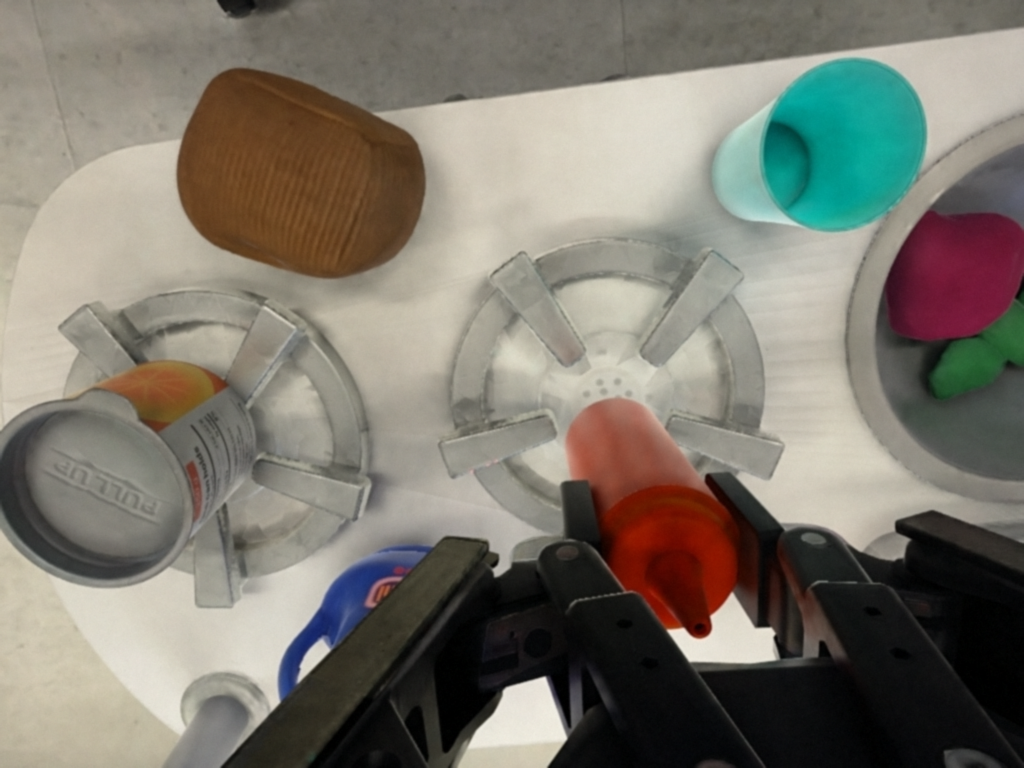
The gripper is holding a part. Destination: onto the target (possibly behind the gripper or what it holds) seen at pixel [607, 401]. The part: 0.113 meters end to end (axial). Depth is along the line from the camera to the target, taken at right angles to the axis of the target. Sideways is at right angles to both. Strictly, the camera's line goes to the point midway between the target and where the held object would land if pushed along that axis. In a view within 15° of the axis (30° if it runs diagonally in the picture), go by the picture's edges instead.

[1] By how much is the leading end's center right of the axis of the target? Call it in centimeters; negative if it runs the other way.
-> -0.5
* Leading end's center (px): (614, 444)
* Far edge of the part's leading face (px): (633, 487)
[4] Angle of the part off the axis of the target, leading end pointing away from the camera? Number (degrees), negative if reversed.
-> 1
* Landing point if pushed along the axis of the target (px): (602, 416)
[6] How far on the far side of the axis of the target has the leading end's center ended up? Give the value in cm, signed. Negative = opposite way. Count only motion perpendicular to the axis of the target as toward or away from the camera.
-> 0.5
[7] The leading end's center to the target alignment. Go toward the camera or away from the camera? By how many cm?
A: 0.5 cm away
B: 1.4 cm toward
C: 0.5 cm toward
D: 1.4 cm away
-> C
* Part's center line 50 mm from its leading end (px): (638, 498)
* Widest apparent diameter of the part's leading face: 100 px
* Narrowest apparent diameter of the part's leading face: 93 px
